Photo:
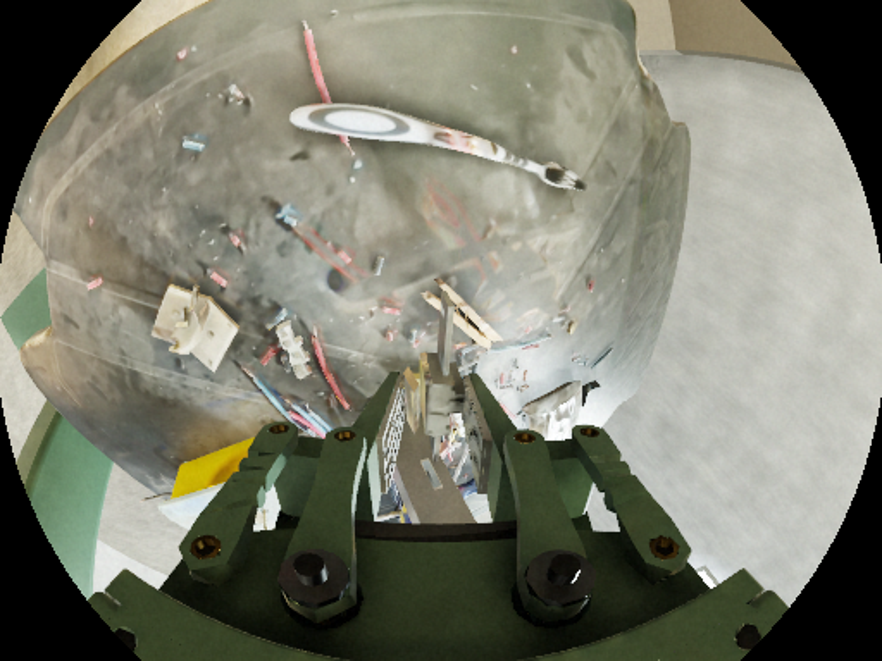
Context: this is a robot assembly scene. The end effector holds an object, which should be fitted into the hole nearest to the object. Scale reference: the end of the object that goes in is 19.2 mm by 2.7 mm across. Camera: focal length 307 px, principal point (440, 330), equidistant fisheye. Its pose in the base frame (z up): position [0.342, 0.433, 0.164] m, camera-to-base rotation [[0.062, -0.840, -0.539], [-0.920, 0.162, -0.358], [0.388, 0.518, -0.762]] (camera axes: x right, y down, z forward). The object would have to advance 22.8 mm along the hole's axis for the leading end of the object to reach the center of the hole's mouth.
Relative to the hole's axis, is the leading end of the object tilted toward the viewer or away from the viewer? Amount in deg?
Toward, 6°
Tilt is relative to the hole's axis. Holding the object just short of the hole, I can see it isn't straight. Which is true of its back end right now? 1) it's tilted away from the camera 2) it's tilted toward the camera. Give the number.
1
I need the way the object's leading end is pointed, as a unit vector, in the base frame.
[-0.99, 0.04, 0.09]
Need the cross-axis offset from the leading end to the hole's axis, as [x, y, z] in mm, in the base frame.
[0.0, 1.8, 3.0]
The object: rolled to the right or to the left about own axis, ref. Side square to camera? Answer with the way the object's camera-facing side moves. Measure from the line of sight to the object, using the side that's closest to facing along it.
Right
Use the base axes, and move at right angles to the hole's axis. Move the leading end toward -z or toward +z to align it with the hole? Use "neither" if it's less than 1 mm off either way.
+z
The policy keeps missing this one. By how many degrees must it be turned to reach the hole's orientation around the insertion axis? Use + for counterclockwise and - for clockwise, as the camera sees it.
14°
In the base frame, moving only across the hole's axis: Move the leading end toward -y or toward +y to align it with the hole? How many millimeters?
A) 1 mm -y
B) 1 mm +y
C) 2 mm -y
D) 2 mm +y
D
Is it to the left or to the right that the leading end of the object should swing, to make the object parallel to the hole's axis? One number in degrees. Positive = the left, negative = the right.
0
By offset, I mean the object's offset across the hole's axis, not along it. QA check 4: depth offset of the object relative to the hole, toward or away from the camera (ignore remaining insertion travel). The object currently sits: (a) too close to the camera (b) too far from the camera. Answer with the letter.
b
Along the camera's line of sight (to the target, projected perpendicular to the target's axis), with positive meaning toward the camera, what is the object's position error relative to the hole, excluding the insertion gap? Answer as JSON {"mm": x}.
{"mm": -4}
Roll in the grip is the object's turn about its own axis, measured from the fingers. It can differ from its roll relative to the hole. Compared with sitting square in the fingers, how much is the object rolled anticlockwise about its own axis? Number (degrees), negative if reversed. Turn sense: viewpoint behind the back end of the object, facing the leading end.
9
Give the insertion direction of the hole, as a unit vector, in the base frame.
[-1.00, 0.00, 0.00]
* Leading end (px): (433, 450)
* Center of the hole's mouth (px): (431, 473)
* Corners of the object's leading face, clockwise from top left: (429, 439), (433, 439), (437, 462), (433, 462)
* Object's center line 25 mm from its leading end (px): (435, 422)
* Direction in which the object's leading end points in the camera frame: [-0.06, 0.89, 0.45]
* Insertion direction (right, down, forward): [-0.06, 0.84, 0.54]
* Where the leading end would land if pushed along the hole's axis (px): (432, 469)
